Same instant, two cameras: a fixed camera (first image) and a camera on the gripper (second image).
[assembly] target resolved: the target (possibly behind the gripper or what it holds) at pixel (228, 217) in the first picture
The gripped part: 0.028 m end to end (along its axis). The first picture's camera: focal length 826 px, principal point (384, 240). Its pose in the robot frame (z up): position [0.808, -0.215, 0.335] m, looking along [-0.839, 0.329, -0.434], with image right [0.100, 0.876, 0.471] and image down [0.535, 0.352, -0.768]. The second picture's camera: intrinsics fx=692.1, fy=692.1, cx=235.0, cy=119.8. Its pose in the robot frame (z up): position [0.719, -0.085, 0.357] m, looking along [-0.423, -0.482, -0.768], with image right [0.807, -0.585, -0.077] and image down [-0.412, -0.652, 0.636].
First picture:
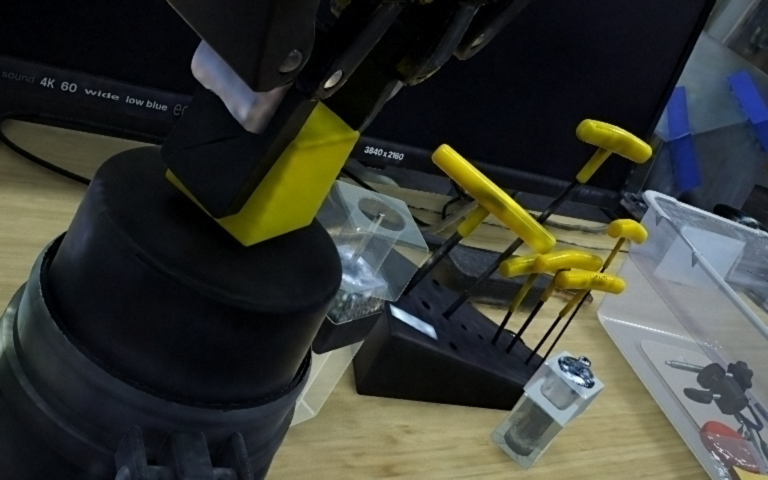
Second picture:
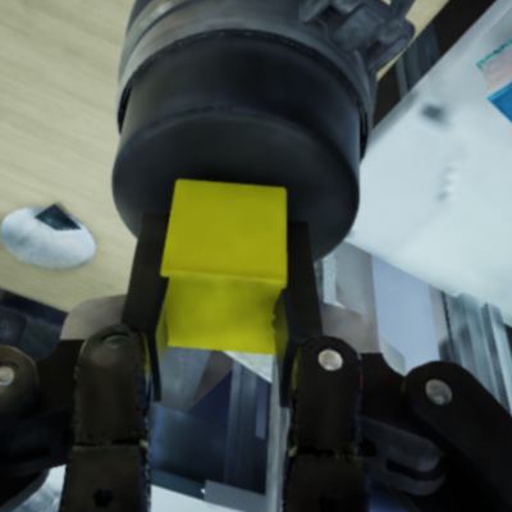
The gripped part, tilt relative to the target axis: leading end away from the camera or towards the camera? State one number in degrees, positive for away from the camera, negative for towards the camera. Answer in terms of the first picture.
1.1

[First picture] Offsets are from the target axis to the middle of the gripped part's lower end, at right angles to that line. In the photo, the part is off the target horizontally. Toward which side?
The right side

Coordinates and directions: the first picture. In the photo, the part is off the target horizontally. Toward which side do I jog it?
The left side

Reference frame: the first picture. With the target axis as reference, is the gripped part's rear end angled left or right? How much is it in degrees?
right, 0.9 degrees

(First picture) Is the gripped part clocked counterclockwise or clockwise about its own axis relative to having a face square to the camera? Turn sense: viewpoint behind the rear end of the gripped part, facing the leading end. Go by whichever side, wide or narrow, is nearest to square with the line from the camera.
clockwise
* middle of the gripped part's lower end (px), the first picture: (239, 202)
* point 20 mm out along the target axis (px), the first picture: (262, 149)
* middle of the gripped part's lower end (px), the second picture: (230, 220)
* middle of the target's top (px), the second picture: (233, 207)
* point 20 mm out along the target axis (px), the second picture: (226, 270)
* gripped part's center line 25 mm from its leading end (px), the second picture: (222, 303)
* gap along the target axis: 5 mm
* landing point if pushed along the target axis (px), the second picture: (232, 205)
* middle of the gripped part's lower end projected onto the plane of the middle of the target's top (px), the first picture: (231, 218)

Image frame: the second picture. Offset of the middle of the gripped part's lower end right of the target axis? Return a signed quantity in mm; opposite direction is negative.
0
